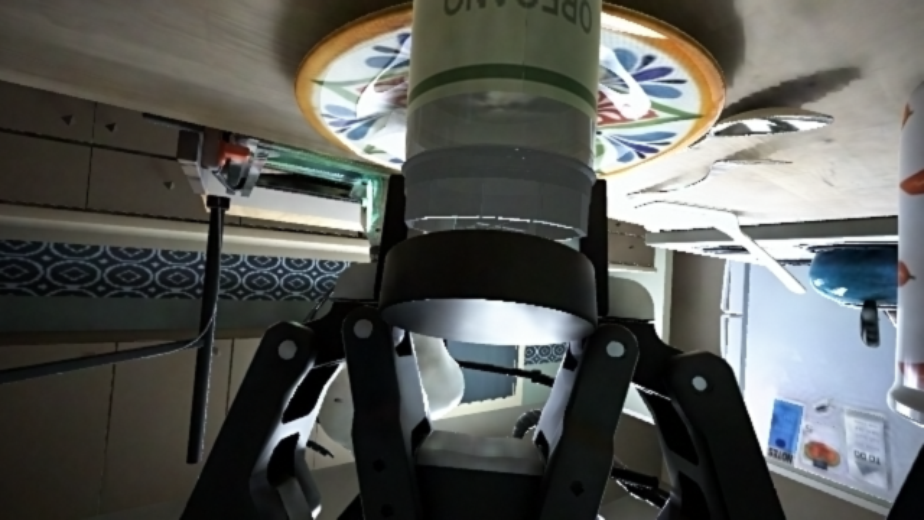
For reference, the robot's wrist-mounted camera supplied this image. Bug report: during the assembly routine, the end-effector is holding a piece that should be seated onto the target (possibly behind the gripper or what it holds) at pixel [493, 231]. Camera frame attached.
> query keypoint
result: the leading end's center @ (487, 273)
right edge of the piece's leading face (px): (590, 280)
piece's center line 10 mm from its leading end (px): (485, 312)
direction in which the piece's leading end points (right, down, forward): [0.09, -0.92, 0.37]
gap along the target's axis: 10.5 mm
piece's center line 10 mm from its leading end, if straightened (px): (484, 313)
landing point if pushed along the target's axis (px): (490, 231)

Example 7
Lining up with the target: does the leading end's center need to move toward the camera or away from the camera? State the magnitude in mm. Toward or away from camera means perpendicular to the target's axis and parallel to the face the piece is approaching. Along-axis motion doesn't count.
Hard to tell from this view: somewhere between 11.0 mm toward and 2.0 mm away. A closer look or another angle would help.

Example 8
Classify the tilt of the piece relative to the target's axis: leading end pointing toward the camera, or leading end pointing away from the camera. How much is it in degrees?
away, 19.6°

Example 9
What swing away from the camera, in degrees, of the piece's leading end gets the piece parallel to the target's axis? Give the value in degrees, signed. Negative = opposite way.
-19.6
